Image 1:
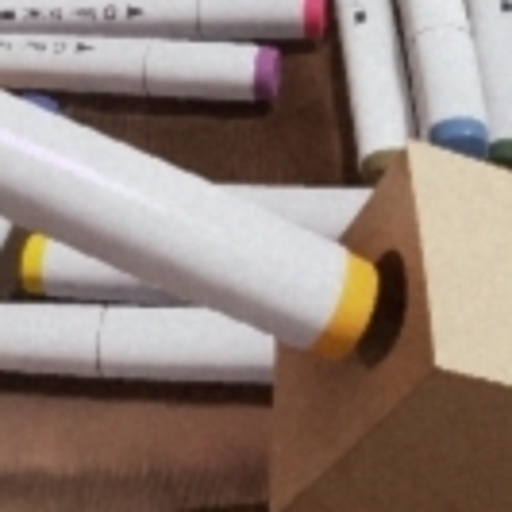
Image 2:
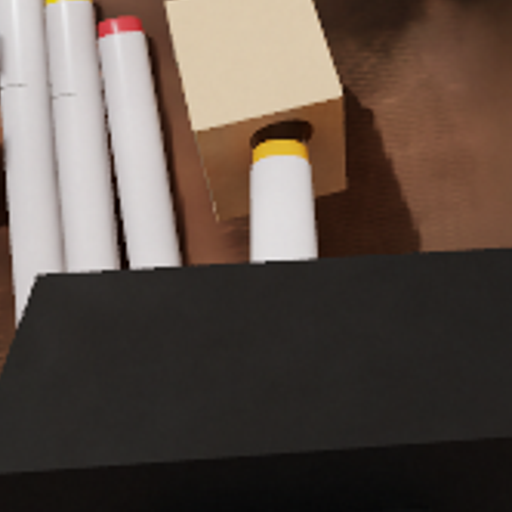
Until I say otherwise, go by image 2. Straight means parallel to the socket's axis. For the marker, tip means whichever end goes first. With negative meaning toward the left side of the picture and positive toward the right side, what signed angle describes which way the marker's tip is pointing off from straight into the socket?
+11°
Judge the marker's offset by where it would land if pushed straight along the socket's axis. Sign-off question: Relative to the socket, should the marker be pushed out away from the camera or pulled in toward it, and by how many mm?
In toward the camera, 3.6 mm
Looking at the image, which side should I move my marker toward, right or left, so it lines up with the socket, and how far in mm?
Right, 1.4 mm
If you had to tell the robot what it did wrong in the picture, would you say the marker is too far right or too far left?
I'd say it's too far left.
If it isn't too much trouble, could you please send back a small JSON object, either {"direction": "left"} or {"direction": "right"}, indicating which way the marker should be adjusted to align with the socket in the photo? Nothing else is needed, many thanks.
{"direction": "right"}
